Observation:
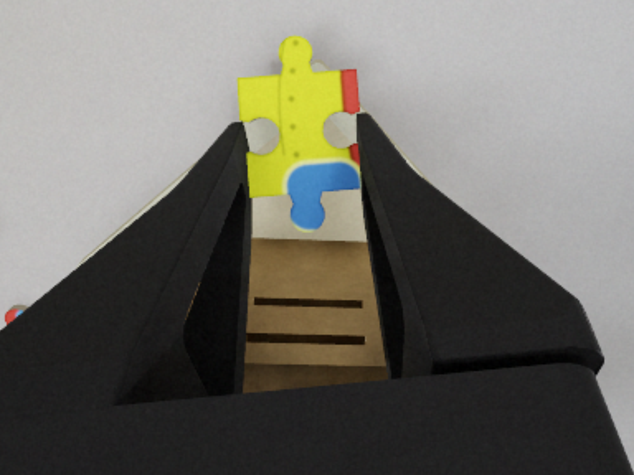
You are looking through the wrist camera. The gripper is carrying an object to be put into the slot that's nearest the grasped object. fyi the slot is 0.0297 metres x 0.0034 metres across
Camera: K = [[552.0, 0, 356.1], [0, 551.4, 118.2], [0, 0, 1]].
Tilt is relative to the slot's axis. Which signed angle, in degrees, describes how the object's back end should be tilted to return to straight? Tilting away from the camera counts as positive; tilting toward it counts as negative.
-22°
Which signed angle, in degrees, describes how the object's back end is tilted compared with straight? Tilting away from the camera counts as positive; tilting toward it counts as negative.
+22°
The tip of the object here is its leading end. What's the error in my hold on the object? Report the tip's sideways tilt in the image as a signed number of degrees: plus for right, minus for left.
7°
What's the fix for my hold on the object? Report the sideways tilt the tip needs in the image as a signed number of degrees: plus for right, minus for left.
-7°
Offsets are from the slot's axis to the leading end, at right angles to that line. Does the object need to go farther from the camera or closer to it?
Closer to the camera, by 3.8 mm.
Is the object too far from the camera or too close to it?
Too far from the camera, by 3.8 mm.
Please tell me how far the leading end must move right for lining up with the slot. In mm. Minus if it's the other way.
0.3
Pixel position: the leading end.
[308, 232]
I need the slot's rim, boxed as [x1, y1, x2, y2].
[244, 332, 365, 345]
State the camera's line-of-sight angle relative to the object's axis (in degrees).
83°
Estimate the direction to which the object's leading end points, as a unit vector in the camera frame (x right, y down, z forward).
[0.08, 0.99, -0.07]
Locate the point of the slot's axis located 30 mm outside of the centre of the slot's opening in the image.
[310, 231]
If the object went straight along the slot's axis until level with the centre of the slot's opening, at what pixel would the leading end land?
[305, 328]
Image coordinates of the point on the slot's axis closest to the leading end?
[309, 240]
